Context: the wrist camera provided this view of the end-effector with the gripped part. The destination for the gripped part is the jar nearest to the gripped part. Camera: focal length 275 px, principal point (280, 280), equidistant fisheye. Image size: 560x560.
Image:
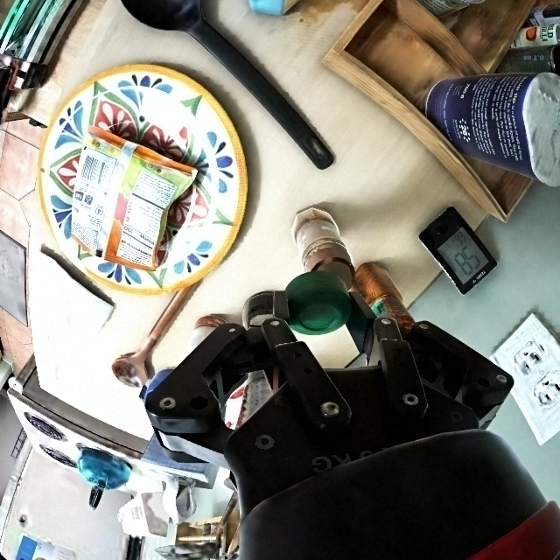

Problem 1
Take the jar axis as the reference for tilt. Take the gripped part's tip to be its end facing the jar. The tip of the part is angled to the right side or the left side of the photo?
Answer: It is angled to the right side.
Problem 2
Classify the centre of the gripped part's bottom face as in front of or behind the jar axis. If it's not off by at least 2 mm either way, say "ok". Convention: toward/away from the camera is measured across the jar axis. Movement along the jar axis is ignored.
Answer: in front
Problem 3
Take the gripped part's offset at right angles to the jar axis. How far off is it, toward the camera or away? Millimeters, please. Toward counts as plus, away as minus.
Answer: +9.8 mm
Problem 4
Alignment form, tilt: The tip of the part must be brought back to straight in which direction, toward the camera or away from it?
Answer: The tip must be brought back 7.6° away from the camera.
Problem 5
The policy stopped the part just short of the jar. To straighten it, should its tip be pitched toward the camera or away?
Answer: Its tip should be pitched away from the camera.
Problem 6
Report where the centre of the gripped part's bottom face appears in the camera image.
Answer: (315, 295)
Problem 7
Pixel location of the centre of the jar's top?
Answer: (332, 279)
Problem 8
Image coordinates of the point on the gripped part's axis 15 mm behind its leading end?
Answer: (318, 312)
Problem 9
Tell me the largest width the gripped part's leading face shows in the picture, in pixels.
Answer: 64 px
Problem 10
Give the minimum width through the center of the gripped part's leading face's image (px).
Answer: 46 px
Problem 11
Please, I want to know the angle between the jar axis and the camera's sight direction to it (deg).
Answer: 34.0°
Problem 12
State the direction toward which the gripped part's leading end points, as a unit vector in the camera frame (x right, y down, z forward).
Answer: [-0.02, -0.65, 0.76]
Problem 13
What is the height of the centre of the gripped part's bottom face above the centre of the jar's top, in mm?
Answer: 26.2 mm
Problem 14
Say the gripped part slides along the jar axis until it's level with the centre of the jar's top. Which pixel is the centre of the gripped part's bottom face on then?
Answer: (310, 274)
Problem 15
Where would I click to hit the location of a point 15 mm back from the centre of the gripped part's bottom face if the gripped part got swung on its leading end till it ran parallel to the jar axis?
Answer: (319, 310)
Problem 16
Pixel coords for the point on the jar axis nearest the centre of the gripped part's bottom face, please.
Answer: (340, 300)
